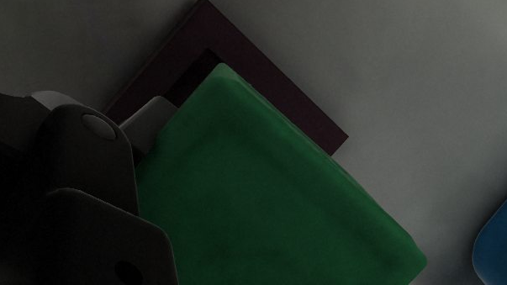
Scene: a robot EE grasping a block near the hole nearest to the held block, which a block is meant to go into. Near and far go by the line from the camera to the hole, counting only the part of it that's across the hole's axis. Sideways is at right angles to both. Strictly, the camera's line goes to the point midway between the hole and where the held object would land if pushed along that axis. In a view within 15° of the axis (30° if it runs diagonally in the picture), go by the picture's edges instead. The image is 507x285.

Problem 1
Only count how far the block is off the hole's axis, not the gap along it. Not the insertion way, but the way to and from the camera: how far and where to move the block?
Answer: 4 mm farther from the camera
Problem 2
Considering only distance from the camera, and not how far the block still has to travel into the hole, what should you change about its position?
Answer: Move it farther from the camera
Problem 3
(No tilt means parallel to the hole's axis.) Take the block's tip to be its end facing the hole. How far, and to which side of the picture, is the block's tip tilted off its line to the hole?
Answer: 8° to the right
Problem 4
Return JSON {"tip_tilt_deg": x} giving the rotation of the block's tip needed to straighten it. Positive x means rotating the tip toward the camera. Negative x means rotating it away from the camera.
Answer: {"tip_tilt_deg": 8}
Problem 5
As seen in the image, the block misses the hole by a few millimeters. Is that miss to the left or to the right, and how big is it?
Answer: To the left, 2 mm
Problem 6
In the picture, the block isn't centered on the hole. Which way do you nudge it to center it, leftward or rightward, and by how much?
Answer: Rightward, 2 mm
